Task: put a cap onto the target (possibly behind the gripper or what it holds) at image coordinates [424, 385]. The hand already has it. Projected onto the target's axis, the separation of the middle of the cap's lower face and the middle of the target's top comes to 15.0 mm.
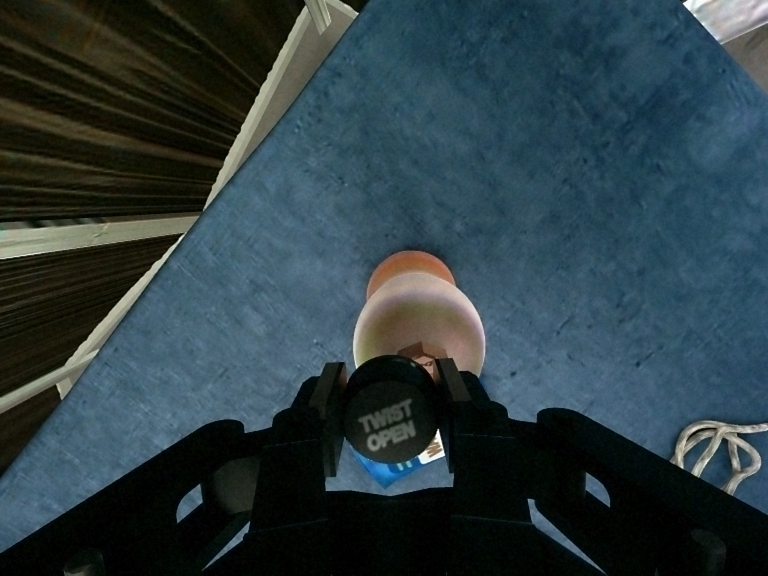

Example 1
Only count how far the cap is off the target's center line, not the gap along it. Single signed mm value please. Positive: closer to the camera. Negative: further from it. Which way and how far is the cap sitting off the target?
3.4
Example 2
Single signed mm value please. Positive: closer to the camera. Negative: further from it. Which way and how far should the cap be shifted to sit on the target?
-3.4
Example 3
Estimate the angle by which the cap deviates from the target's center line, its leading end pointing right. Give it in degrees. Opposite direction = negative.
0
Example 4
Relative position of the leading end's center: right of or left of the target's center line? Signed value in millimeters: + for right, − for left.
-12.9
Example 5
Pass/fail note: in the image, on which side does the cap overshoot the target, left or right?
Left
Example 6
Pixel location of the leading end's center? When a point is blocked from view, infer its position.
(390, 398)
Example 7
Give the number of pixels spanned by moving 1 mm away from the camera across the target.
2.4
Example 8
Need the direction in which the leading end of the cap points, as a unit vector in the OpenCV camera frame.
[0.01, -0.22, 0.97]
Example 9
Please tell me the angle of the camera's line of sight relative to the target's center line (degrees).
25
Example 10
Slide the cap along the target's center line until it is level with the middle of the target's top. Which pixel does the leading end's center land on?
(390, 380)
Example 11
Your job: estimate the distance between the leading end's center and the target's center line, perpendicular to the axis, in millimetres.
13.4
